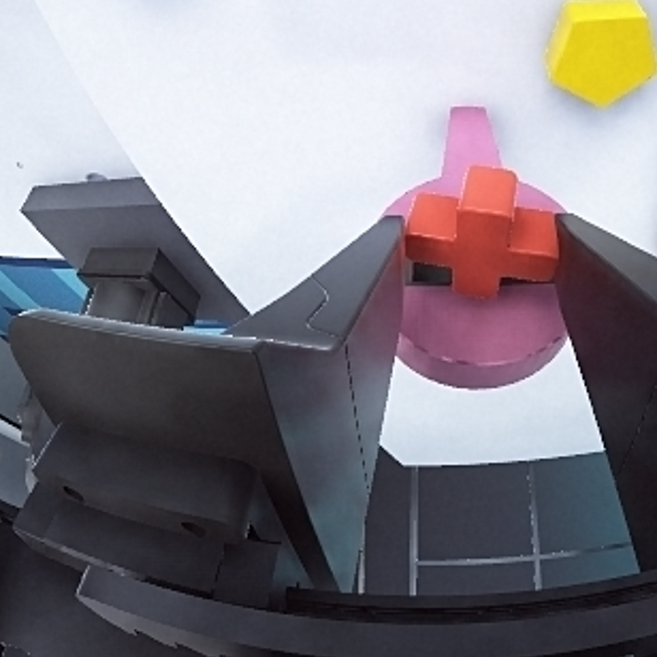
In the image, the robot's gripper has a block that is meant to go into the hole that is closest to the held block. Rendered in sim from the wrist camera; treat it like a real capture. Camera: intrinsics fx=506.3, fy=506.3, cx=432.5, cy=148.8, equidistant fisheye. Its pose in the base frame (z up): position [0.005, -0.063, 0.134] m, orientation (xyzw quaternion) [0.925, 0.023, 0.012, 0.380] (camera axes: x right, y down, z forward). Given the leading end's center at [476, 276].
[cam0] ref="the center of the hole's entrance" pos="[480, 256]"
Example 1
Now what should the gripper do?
Roll the block 12° counterclockwise, as seen from its back end. Shift the block 9 mm away from the camera. Then guide it straight in.
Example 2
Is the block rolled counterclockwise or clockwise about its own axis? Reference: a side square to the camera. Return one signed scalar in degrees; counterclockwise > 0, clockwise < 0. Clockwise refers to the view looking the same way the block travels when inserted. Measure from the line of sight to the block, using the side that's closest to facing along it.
-1
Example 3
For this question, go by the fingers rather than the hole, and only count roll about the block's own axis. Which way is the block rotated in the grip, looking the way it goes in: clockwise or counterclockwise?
clockwise
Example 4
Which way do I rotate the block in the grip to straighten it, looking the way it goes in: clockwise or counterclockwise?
counterclockwise
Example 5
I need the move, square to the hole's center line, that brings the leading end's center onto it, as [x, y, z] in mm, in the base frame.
[1.6, 0.1, -8.7]
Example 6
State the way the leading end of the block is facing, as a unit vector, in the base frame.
[0.04, -1.00, 0.00]
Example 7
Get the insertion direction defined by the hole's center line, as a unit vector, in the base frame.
[0.05, -1.00, 0.00]
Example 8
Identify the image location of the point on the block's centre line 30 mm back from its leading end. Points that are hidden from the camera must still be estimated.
[488, 197]
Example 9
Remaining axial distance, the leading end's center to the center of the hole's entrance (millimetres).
4 mm
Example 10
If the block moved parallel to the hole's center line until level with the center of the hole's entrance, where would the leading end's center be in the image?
[475, 285]
